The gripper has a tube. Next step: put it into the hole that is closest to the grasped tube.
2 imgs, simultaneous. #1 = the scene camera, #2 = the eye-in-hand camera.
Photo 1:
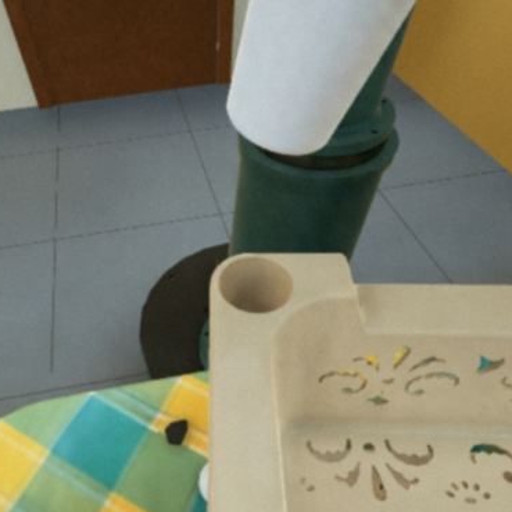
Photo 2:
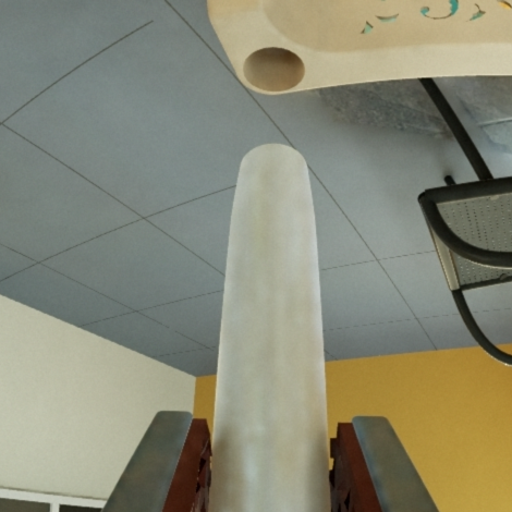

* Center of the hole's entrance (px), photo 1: (255, 283)
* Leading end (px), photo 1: (277, 120)
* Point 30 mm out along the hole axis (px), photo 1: (276, 152)
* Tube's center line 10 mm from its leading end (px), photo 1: (311, 39)
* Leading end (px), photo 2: (273, 169)
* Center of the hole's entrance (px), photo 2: (273, 69)
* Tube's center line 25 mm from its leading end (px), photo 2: (272, 245)
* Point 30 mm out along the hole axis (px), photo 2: (267, 150)
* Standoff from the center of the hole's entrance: 35.6 mm
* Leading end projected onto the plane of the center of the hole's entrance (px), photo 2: (280, 71)
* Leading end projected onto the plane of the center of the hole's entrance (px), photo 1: (252, 288)
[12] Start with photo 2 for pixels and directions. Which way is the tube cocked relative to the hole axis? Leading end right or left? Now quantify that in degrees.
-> 1° left
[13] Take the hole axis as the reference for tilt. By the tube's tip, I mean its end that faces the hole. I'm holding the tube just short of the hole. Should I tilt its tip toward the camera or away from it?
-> Toward the camera.
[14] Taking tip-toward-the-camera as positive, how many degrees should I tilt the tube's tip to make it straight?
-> 15 degrees
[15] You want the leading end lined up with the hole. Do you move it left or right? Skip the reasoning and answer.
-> Left
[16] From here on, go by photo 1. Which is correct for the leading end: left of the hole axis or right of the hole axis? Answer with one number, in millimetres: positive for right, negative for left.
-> -0.5
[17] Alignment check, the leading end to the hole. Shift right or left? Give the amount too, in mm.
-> 0.5 mm right
